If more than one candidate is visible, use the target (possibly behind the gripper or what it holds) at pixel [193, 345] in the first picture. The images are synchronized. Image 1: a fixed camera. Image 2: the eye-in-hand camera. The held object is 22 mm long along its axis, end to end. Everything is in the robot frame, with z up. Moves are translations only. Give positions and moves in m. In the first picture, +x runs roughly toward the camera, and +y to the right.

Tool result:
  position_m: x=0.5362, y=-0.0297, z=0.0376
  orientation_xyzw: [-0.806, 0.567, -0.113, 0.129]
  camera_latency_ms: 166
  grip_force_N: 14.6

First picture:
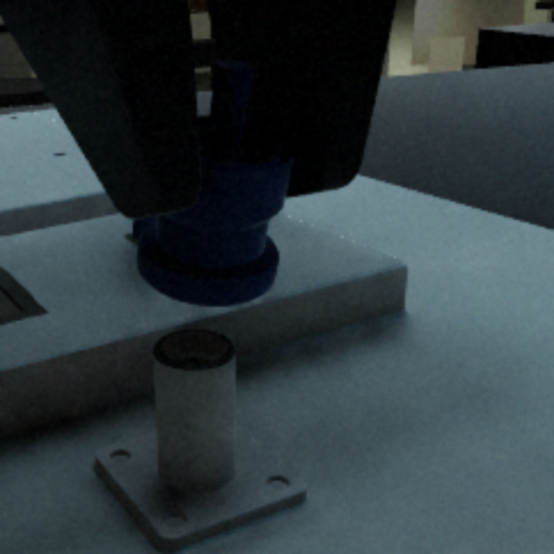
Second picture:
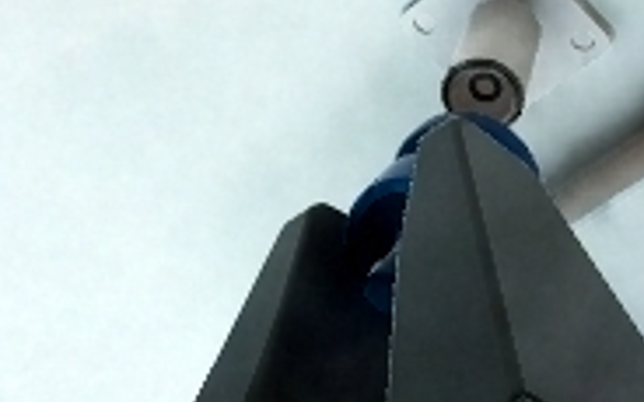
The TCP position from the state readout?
x=0.5362, y=-0.0297, z=0.0376

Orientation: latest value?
[-0.806, 0.567, -0.113, 0.129]

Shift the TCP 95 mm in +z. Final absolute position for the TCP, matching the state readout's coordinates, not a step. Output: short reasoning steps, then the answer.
Now at x=0.5362, y=-0.0297, z=0.0376
Move by x=0.0000, y=0.0000, z=0.0950
x: 0.5362 + 0.0000 = 0.5362
y: -0.0297 + 0.0000 = -0.0297
z: 0.0376 + 0.0950 = 0.1326
=> x=0.5362, y=-0.0297, z=0.1326

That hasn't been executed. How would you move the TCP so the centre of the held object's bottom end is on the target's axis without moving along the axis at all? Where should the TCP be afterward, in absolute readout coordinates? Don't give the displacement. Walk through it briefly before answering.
Now at x=0.5362, y=-0.0297, z=0.0376
Move by x=0.0052, y=-0.0021, z=0.0000
x: 0.5362 + 0.0052 = 0.5414
y: -0.0297 - 0.0021 = -0.0318
z: 0.0376 + 0.0000 = 0.0376
=> x=0.5414, y=-0.0318, z=0.0376
